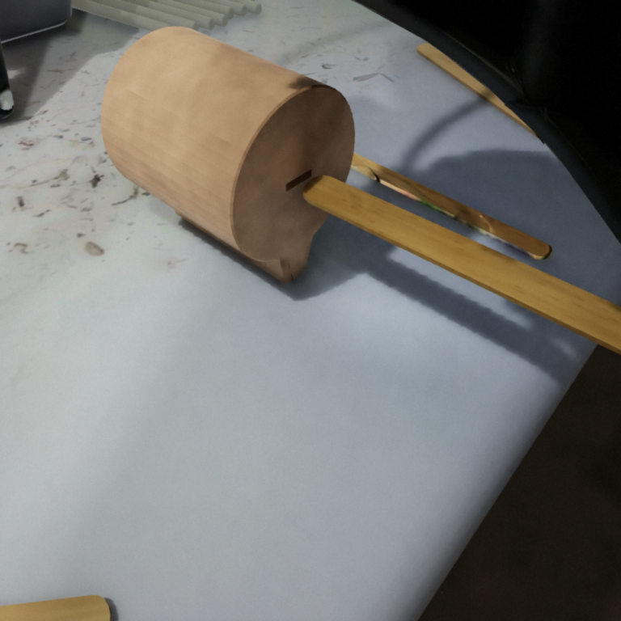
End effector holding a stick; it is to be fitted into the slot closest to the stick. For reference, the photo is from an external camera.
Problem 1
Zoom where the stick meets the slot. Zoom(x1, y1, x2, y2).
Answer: zoom(240, 120, 400, 280)
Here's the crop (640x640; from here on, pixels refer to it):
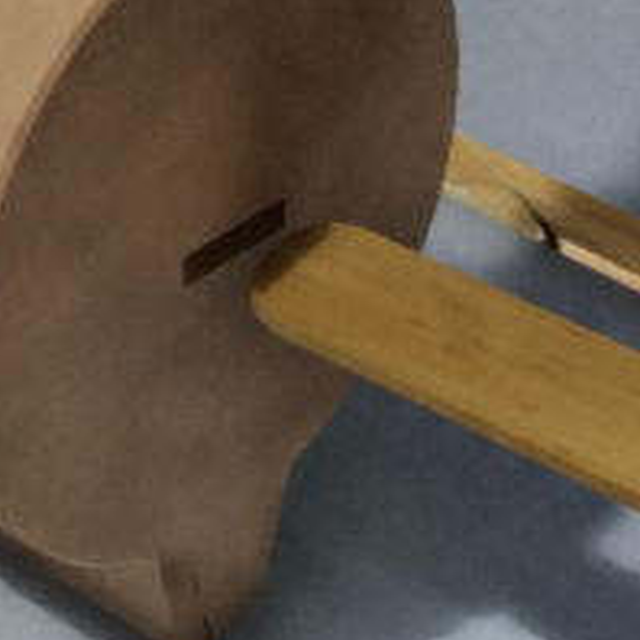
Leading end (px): (270, 258)
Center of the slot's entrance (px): (235, 241)
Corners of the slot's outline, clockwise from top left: (183, 257), (286, 196), (284, 226), (183, 288)
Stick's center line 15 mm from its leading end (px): (427, 331)
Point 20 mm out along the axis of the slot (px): (439, 349)
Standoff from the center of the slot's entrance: 3.3 mm

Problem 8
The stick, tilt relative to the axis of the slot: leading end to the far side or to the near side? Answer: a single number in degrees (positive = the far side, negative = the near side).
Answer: 0

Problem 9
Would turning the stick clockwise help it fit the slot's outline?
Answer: Yes.
